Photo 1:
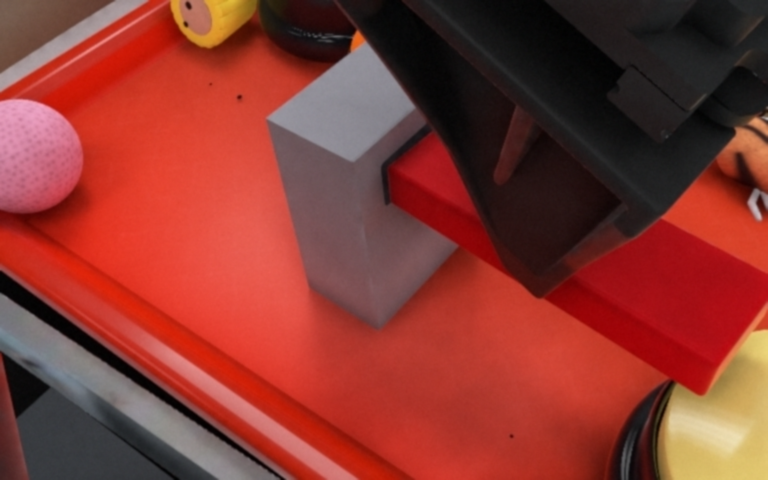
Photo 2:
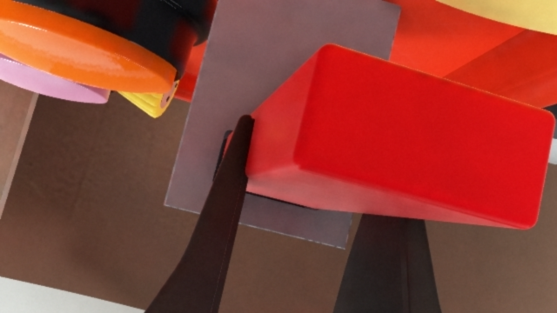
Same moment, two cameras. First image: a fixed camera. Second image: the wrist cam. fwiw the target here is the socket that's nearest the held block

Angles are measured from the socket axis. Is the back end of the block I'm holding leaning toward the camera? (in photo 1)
Yes.
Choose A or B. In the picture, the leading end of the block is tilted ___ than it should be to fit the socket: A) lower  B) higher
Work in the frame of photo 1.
B
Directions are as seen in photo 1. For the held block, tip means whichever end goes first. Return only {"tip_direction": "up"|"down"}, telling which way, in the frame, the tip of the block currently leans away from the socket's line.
{"tip_direction": "up"}
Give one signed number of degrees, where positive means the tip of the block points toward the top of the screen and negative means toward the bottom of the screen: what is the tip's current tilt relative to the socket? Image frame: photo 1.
4
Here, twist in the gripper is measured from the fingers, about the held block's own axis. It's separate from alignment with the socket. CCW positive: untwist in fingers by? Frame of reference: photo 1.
+2°
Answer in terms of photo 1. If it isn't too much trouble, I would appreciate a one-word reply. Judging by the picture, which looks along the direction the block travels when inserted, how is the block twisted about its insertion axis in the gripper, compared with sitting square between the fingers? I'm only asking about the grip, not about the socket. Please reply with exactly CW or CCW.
CW
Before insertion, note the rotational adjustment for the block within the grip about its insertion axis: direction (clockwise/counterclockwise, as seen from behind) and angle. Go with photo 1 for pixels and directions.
Counterclockwise, 2°
